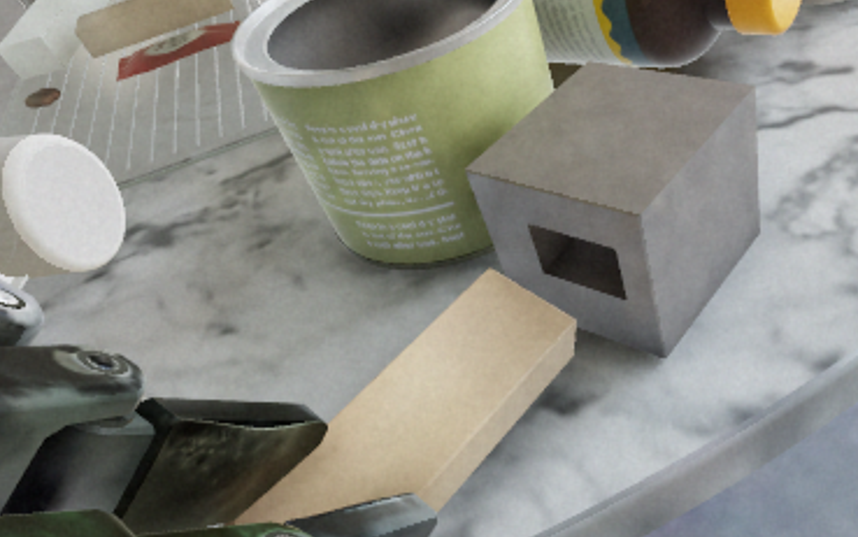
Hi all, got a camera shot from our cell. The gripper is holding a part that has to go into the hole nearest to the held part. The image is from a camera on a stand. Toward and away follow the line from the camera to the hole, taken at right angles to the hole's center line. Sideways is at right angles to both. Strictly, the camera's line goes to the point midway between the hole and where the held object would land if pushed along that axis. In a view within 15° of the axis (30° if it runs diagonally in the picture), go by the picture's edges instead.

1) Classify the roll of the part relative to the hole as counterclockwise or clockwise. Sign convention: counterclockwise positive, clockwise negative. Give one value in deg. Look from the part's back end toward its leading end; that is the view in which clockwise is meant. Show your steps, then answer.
Across its leading end, its midline runs from (491, 285) to (576, 337)
Matched to the hole, that would run from (493, 296) to (575, 326)
So it's rolled about 18° clockwise
=> -18
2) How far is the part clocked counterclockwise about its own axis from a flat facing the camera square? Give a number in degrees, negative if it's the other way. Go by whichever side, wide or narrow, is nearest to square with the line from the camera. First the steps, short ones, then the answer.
Across its leading end, its midline runs from (491, 285) to (576, 337)
Square to the camera, that would run from (493, 273) to (571, 347)
So it's rolled about 24° counterclockwise
=> +24
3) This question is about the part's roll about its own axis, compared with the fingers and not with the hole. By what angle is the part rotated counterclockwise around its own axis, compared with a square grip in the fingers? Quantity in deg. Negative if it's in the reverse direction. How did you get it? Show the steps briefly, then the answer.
Across its leading end, its midline runs from (491, 285) to (576, 337)
Square in the fingers, that would run from (491, 284) to (576, 338)
So it's rolled about 2° counterclockwise
=> +2
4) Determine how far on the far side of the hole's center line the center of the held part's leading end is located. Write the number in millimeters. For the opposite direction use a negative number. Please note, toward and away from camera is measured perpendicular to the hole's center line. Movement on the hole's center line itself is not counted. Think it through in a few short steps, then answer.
Leading end at (533, 311), hole at (576, 261)
Gap along the axis ≈ 16.9 mm
Pushed straight in, it lands at (574, 265)
Its miss has a component of 4.1 px away from the camera
Scale that way ≈ 2.26 px/mm
Offset = 4.1 / 2.26 = 1.8 mm
=> +1.8
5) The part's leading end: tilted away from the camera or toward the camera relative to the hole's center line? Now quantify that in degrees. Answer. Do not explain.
0°
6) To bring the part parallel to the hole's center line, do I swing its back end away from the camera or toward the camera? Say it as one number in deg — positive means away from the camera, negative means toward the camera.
0
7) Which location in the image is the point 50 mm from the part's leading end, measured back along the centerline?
(380, 472)
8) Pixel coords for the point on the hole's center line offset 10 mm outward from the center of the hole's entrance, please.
(552, 288)
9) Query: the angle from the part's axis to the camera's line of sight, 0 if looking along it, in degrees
62°
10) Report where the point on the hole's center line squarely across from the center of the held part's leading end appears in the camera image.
(534, 307)
